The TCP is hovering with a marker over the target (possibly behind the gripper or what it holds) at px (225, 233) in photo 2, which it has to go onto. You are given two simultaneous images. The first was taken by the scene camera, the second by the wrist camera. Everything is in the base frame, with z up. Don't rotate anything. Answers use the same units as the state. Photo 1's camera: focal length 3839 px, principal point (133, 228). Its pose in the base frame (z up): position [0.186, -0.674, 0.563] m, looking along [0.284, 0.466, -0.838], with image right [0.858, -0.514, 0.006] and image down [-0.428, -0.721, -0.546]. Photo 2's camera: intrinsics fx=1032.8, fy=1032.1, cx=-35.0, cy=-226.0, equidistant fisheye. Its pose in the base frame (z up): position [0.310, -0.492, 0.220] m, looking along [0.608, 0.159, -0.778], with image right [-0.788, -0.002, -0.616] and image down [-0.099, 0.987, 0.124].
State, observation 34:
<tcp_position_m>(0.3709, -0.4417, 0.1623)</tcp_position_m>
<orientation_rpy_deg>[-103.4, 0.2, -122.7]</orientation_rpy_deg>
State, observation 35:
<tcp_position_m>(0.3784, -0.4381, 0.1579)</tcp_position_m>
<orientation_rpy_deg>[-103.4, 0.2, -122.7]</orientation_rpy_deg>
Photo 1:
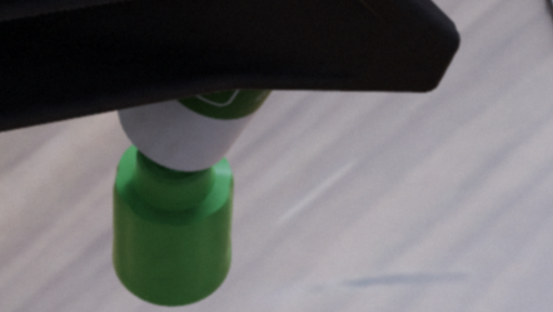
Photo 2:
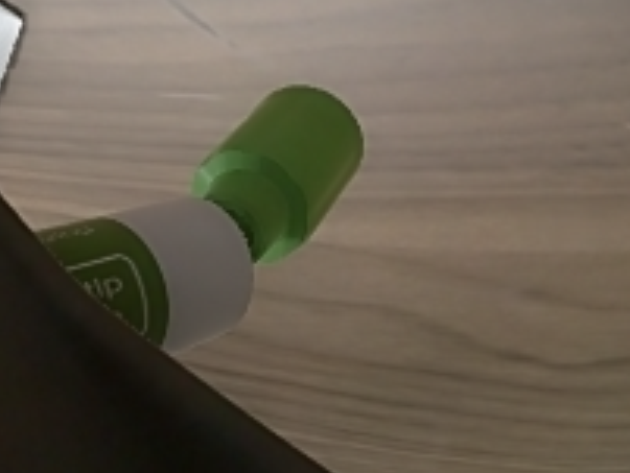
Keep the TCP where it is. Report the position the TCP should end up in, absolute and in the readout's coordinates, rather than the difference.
(0.3784, -0.4381, 0.1579)
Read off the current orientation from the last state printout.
[-103.4, 0.2, -122.7]
